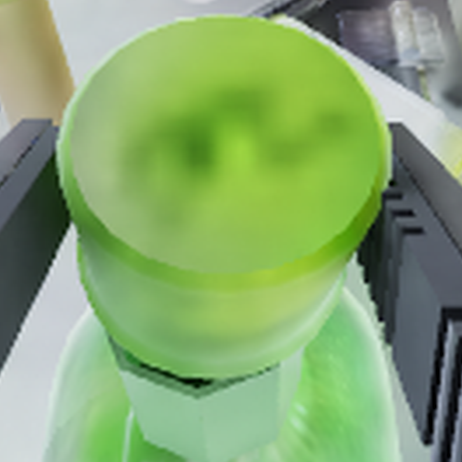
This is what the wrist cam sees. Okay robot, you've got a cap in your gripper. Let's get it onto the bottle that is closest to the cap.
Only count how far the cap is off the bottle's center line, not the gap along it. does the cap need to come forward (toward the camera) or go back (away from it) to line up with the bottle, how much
forward, 3 mm
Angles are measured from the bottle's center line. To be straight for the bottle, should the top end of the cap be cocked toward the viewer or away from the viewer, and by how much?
Away from the viewer, 9°
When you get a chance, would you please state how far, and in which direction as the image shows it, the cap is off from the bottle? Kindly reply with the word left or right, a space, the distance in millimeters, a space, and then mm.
right 2 mm
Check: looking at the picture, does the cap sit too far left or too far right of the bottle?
Too far right
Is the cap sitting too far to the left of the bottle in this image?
No
